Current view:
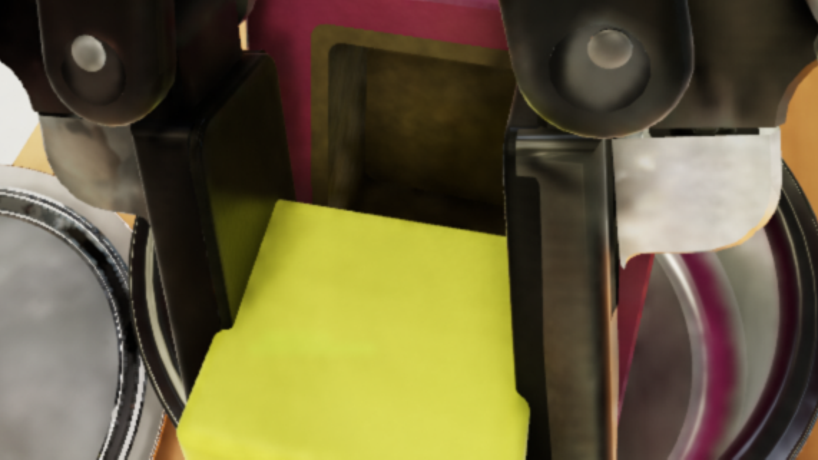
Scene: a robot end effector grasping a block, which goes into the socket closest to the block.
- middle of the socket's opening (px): (455, 178)
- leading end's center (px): (408, 300)
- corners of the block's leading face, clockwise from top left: (269, 191), (551, 236), (538, 402), (298, 348)
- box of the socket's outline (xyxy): [327, 40, 617, 312]
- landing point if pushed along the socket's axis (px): (436, 223)
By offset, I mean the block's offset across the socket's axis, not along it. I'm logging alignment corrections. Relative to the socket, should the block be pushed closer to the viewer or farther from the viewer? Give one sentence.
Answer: It should be pushed closer to the viewer.
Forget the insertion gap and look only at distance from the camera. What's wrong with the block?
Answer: Too far from the camera.
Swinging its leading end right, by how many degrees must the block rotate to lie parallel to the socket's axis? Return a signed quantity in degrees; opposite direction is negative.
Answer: 5
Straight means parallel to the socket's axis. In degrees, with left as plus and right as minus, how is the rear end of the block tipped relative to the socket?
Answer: -5°
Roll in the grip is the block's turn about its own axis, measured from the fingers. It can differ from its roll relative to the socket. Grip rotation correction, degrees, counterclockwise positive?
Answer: +6°
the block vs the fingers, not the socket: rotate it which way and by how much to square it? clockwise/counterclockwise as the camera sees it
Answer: counterclockwise, 6°
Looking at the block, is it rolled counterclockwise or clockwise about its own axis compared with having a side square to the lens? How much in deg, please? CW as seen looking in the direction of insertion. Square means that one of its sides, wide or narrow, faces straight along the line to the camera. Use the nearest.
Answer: counterclockwise, 10°
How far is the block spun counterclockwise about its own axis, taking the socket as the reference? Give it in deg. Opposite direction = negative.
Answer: 2
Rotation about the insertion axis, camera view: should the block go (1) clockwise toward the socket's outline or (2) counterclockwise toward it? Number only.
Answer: 1
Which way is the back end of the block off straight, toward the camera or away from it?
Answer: Away from the camera, by 10°.
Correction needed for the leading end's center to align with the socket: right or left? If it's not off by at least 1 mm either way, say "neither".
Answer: neither
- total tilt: 12°
